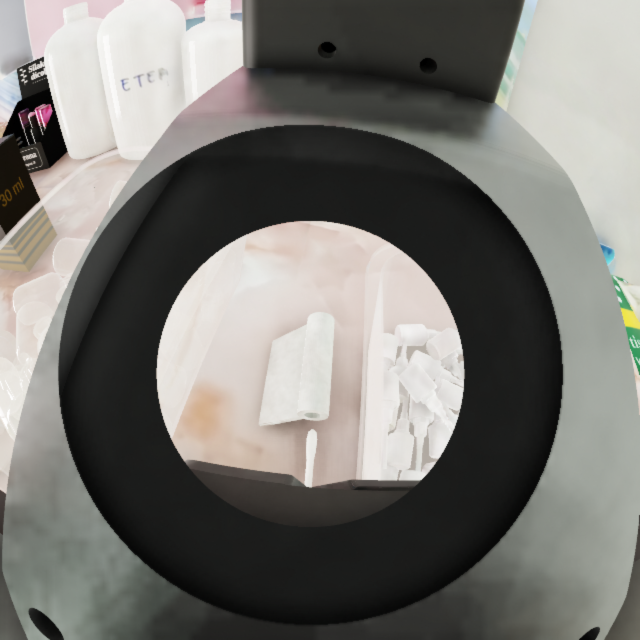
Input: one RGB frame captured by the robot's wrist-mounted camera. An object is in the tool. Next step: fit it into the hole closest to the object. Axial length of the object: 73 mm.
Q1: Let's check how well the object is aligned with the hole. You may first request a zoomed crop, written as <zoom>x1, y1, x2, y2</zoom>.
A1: <zoom>260, 370, 380, 490</zoom>
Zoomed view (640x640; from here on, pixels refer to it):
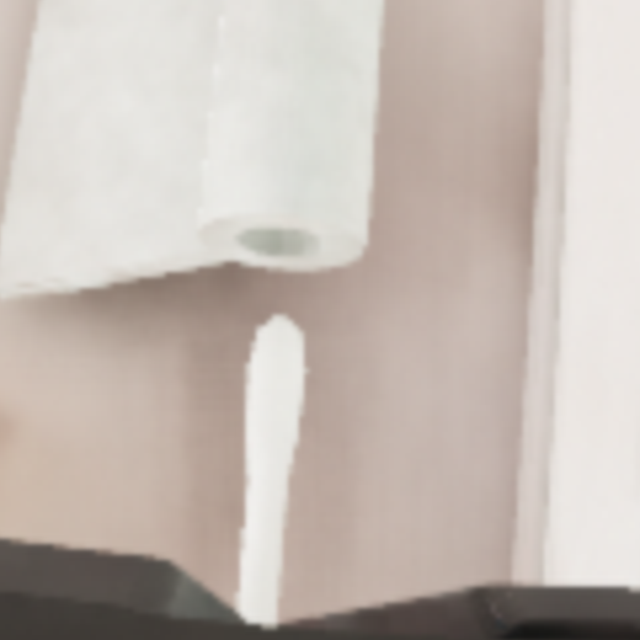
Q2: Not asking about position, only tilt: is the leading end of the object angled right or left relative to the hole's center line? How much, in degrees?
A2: 0°
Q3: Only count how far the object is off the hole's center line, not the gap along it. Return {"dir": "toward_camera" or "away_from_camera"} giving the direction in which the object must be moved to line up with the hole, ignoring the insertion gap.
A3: {"dir": "toward_camera"}
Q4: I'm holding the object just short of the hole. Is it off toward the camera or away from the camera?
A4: It's off away from the camera.
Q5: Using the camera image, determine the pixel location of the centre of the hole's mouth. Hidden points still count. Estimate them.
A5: x=281, y=242
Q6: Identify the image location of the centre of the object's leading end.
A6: x=281, y=318
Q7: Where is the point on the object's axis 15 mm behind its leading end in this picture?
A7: x=265, y=507
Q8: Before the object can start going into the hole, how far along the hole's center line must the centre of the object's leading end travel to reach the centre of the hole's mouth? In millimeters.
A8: 5 mm
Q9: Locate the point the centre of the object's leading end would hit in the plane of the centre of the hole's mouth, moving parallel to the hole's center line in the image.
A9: x=285, y=263
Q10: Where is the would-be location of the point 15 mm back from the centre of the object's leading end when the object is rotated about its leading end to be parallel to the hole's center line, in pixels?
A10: x=264, y=506
